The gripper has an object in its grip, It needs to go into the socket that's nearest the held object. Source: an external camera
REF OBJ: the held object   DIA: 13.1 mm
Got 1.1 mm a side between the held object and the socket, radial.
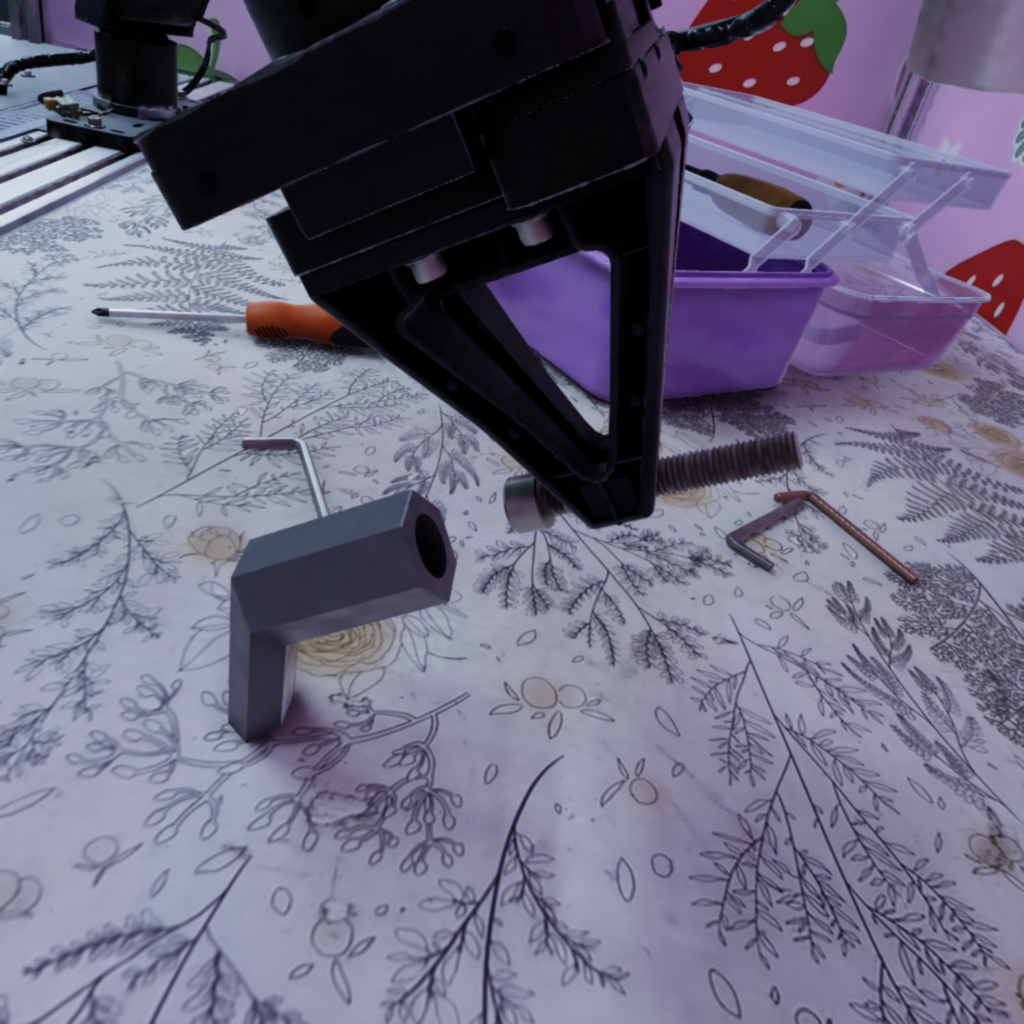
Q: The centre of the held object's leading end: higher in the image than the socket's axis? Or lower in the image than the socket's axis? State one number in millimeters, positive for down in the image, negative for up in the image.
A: -3
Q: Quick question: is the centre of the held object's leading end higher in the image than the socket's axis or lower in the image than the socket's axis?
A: Higher
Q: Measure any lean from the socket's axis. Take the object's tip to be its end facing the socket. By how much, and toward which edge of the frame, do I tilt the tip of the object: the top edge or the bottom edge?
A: 5° toward the bottom edge
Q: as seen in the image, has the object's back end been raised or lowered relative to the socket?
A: it's been lowered.
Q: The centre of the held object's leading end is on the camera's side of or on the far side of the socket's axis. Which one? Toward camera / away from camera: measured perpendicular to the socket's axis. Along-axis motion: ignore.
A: Far side
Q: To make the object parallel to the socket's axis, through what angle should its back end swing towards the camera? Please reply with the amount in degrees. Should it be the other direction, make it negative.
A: -3
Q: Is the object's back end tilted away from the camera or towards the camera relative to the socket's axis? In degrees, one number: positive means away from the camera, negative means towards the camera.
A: -3
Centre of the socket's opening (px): (431, 545)
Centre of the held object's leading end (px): (513, 506)
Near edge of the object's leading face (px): (503, 508)
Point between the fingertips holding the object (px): (622, 504)
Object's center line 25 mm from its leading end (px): (619, 485)
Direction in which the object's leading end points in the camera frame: [-0.92, 0.18, 0.34]
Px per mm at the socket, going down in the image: 4.4
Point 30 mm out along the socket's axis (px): (552, 510)
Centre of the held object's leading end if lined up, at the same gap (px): (512, 522)
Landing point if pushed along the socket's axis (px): (433, 529)
